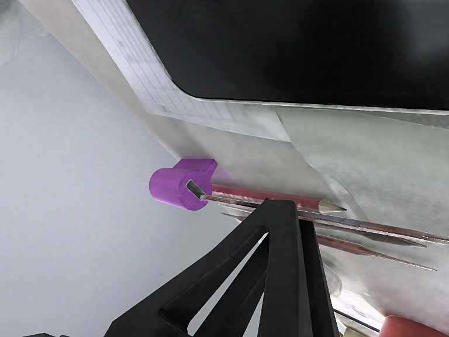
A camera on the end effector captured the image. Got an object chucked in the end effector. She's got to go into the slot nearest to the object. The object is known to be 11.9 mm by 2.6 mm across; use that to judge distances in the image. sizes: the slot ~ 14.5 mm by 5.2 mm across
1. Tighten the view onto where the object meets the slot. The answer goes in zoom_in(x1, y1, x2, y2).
zoom_in(170, 140, 270, 240)
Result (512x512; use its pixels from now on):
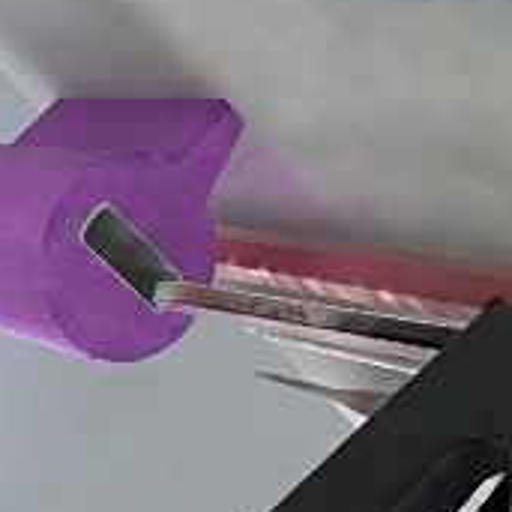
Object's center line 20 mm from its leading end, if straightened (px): (270, 318)
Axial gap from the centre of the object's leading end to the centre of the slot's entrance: 2 mm
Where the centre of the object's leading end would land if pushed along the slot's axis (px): (153, 293)

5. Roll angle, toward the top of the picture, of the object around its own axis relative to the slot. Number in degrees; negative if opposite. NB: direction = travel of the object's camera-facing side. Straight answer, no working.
-22

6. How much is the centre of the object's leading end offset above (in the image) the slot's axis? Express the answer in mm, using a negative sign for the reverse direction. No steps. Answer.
-4

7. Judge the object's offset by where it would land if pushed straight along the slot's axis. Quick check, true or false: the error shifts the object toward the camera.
False

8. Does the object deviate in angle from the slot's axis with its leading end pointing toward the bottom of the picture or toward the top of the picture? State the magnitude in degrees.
Down, 1°
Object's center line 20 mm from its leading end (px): (286, 317)

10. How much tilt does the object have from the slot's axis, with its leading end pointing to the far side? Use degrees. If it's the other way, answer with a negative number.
-7
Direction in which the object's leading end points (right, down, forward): [-0.71, -0.03, 0.70]
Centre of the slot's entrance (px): (132, 258)
